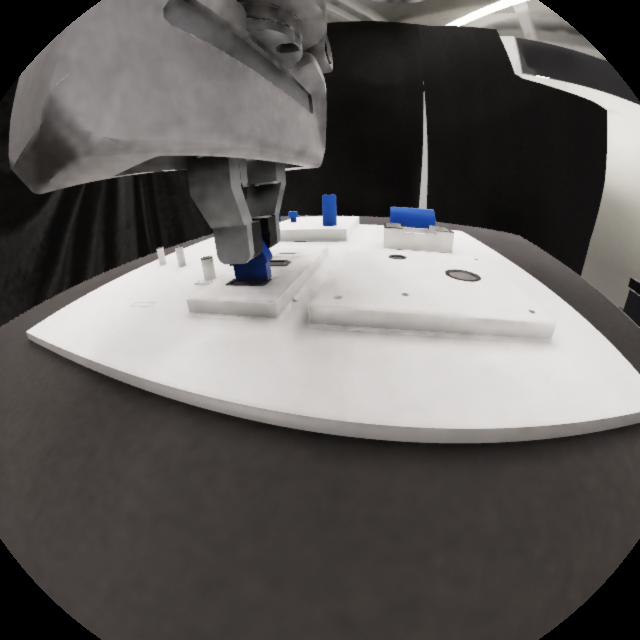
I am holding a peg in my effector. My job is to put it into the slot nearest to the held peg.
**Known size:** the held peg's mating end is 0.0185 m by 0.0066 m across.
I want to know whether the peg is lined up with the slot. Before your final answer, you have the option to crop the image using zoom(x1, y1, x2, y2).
zoom(200, 210, 300, 310)
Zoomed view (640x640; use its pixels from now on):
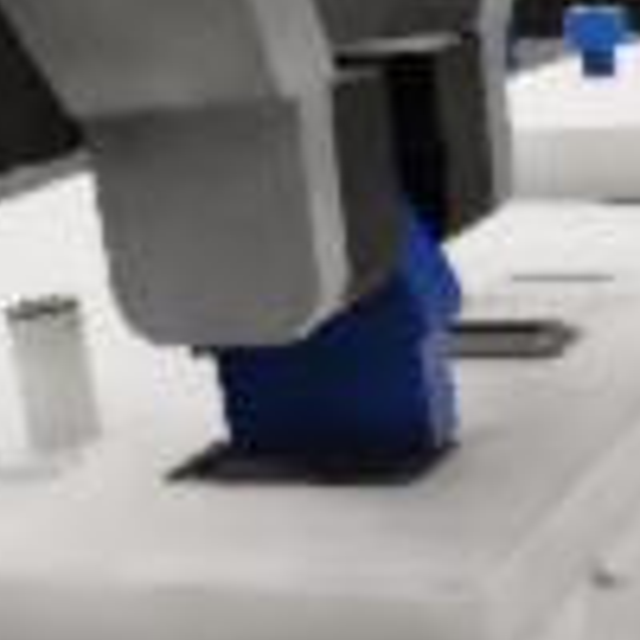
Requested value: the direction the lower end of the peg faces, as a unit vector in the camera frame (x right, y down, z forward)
[0.08, 0.88, 0.46]
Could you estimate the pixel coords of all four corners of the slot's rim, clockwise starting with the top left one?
[188, 474], [231, 444], [430, 446], [393, 477]
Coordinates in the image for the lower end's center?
[345, 443]
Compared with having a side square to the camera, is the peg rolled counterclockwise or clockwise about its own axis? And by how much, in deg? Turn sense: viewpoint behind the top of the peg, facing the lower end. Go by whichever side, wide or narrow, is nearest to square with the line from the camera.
Clockwise, 25 deg
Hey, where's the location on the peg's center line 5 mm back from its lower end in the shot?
[335, 387]
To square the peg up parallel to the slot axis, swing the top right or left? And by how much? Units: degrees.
Right, 2 deg
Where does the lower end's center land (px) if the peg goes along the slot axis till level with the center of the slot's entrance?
[346, 452]
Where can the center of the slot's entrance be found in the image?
[308, 459]
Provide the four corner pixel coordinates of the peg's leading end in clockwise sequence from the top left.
[232, 462], [263, 436], [459, 425], [434, 452]
